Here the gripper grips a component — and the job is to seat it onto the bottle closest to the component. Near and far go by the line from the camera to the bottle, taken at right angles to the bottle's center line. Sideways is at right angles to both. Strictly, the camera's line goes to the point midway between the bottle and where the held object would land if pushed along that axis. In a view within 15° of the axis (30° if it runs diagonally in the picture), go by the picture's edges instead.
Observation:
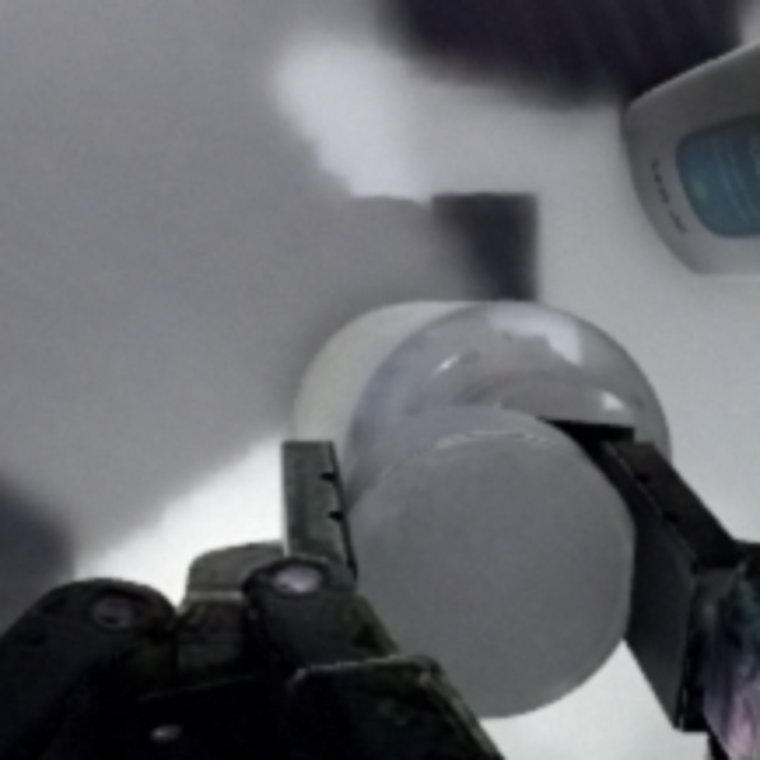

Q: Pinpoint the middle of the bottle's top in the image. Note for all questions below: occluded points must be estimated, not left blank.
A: (560, 491)

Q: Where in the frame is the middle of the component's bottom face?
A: (464, 529)

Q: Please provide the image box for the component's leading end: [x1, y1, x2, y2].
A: [334, 405, 593, 648]

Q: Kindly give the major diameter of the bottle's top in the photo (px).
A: 220 px

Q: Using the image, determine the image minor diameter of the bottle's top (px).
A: 209 px

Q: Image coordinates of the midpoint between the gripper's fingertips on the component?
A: (460, 505)

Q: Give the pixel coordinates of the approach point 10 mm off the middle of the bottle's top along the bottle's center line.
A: (585, 502)

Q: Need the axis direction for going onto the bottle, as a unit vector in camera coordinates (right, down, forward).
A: [-0.10, -0.01, 0.99]

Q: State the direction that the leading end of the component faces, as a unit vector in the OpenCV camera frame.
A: [-0.02, -0.23, 0.97]

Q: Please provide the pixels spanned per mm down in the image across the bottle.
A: 6.8

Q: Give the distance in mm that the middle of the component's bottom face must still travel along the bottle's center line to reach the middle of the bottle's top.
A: 7 mm

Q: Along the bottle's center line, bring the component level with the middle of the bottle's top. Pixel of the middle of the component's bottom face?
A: (451, 521)

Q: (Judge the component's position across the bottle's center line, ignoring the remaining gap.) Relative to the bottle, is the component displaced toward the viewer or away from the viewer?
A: Toward the viewer

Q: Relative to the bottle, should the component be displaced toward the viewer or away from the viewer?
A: Away from the viewer
